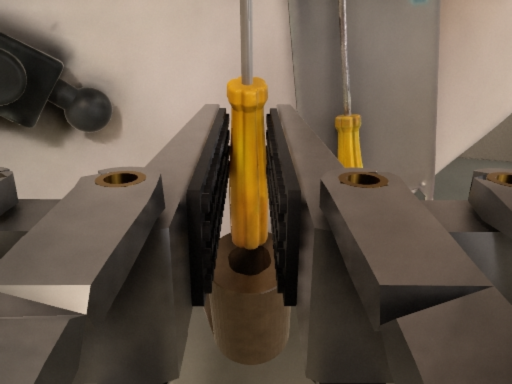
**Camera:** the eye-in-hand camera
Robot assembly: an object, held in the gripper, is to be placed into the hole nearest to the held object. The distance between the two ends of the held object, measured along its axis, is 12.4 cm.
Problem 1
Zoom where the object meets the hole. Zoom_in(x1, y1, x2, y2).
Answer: zoom_in(140, 110, 330, 300)
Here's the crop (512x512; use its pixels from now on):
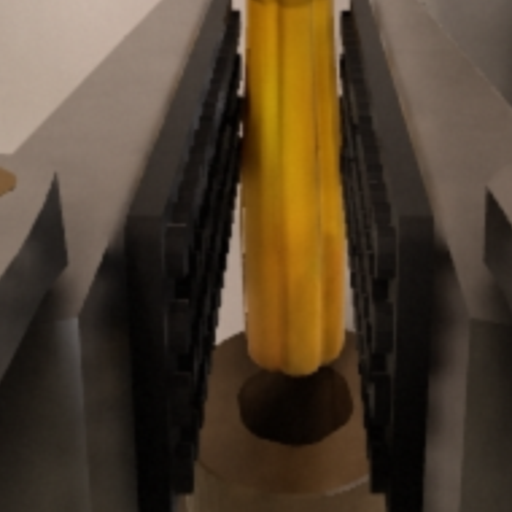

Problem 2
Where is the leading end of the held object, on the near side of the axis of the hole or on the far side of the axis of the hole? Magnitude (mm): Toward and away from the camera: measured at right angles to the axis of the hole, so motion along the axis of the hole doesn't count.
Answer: 3.5 mm to the far side

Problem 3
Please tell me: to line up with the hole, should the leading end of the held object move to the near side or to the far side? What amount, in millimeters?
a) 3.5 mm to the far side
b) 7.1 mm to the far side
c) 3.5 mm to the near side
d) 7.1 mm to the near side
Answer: c

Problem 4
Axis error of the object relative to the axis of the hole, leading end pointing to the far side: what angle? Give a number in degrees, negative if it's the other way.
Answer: -1
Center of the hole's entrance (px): (295, 401)
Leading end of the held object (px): (294, 350)
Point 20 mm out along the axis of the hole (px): (292, 285)
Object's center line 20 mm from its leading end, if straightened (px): (291, 229)
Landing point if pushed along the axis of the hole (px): (295, 381)
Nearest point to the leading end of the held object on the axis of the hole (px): (294, 369)
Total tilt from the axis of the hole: 1°
